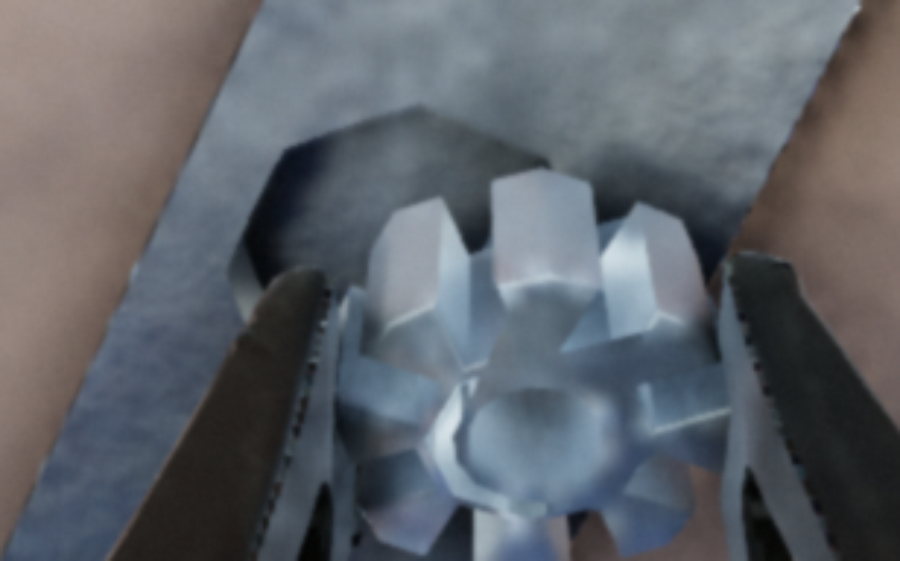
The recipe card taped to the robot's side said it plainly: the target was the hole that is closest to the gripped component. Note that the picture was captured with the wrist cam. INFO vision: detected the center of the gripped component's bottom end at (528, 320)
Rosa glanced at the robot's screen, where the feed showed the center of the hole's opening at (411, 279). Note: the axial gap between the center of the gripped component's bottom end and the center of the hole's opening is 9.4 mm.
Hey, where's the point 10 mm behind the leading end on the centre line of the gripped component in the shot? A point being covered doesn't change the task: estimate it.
(534, 419)

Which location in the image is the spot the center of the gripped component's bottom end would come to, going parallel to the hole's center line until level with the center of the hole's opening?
(524, 264)

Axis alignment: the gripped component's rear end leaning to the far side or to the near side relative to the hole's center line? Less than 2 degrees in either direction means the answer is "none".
far side

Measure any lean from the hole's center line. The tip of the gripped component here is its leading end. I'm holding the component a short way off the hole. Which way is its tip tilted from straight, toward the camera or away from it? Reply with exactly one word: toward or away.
toward

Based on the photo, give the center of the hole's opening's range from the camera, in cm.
12.0 cm

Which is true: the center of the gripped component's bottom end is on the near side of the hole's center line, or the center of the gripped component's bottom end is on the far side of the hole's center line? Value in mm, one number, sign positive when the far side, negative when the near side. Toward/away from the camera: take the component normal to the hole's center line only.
-1.5

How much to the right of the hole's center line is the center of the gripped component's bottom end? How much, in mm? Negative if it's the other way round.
10.5

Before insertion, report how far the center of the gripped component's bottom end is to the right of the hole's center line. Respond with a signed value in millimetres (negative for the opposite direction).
10.5

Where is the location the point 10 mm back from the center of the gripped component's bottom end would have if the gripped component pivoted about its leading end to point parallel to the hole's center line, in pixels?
(534, 392)
